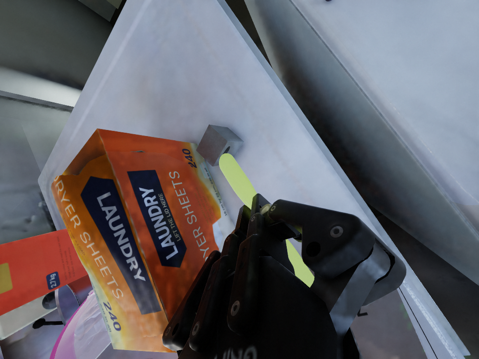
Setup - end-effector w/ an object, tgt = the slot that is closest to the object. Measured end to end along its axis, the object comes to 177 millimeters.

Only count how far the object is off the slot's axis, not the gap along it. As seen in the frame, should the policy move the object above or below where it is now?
Above

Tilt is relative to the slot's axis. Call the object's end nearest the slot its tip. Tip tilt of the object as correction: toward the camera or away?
As correction, the tip should be tilted 5° toward the camera.

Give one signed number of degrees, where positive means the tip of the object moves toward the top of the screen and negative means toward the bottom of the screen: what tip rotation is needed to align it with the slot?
-12
